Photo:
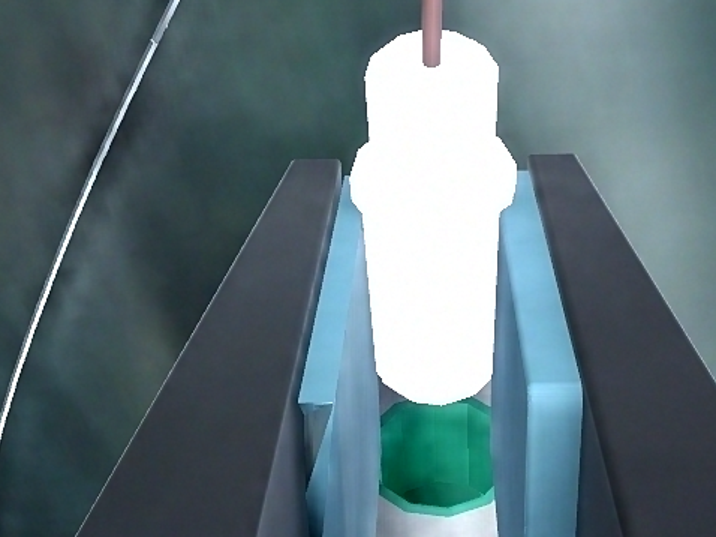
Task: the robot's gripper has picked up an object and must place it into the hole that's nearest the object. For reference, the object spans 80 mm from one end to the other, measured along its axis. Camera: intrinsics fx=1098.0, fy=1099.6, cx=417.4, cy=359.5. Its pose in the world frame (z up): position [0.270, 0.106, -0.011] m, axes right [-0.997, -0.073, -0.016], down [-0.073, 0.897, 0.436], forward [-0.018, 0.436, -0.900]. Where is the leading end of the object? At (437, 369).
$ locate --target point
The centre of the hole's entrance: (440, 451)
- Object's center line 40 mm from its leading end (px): (429, 4)
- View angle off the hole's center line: 40 degrees
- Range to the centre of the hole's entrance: 11.0 cm
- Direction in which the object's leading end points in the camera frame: [0.03, 0.63, 0.78]
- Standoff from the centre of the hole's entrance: 8 mm
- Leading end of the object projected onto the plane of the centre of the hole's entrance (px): (439, 425)
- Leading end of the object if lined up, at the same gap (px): (438, 395)

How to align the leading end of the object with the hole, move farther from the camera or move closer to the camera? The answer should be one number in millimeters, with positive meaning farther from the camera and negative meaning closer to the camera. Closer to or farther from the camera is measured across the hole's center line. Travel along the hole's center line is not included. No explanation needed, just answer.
-4

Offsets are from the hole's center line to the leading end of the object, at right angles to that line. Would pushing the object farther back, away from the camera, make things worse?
Yes

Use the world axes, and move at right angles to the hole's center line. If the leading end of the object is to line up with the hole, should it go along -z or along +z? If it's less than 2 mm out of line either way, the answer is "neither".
+z

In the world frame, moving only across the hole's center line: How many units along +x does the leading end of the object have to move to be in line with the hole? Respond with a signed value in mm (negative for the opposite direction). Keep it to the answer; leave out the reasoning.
0

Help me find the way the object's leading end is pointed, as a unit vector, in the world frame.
[-0.09, 0.90, -0.43]

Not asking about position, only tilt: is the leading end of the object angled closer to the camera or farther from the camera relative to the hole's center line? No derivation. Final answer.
Farther

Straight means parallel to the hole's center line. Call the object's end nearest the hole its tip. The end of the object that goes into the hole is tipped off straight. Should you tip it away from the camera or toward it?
toward

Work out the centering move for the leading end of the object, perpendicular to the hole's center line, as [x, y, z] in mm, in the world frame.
[-0.2, 1.2, 3.3]

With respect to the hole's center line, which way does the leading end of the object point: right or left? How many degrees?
Left, 1 degree
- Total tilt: 6 degrees
